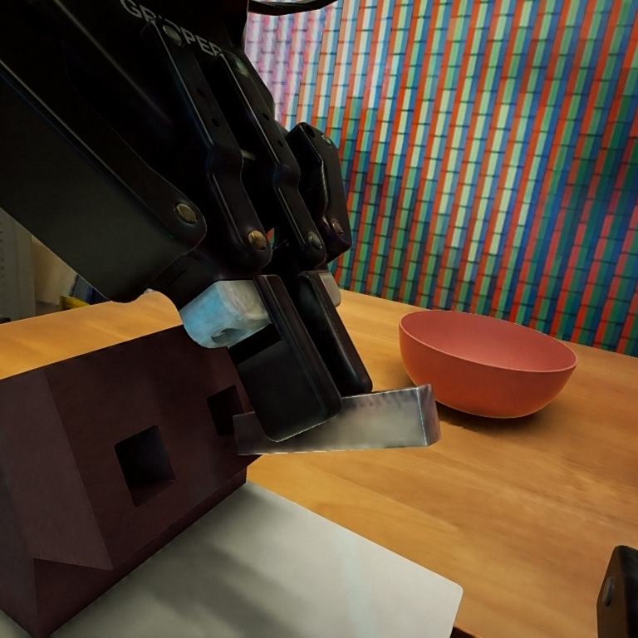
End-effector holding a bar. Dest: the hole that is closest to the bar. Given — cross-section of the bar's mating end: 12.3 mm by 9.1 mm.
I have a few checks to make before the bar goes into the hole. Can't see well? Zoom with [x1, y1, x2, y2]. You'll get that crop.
[190, 310, 420, 540]
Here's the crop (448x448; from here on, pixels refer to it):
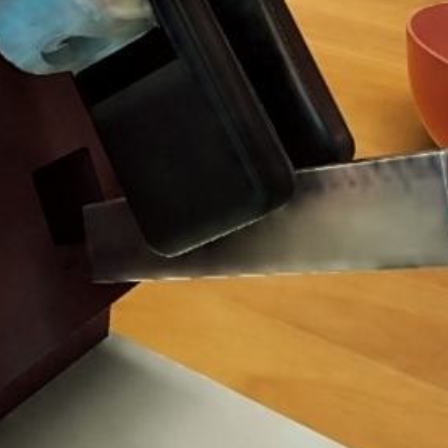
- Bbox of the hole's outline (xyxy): [30, 143, 117, 273]
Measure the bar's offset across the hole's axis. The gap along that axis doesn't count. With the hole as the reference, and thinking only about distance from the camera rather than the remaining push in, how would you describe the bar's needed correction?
Closer to the camera
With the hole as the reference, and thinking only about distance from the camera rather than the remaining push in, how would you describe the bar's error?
Further from the camera than the target
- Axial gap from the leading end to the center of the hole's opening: 1.4 mm
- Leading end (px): (106, 239)
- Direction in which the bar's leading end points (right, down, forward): [-0.81, 0.21, 0.55]
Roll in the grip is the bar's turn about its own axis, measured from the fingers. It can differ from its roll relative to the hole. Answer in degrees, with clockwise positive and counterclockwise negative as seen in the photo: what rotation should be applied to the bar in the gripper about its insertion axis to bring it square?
-8°
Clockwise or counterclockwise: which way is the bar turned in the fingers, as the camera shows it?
clockwise
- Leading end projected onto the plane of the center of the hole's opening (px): (99, 240)
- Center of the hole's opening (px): (75, 206)
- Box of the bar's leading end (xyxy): [78, 196, 131, 284]
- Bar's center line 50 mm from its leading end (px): (411, 209)
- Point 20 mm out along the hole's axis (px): (180, 192)
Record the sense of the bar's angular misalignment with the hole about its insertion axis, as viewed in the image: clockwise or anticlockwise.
clockwise
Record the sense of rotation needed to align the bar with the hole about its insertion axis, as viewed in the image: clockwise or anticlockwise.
anticlockwise
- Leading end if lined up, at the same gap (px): (82, 205)
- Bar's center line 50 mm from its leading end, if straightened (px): (410, 208)
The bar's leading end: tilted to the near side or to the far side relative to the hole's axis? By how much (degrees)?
0°
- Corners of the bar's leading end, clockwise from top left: (78, 206), (121, 196), (131, 271), (89, 284)
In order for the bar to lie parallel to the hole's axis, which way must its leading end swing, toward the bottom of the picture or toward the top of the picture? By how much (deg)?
0°
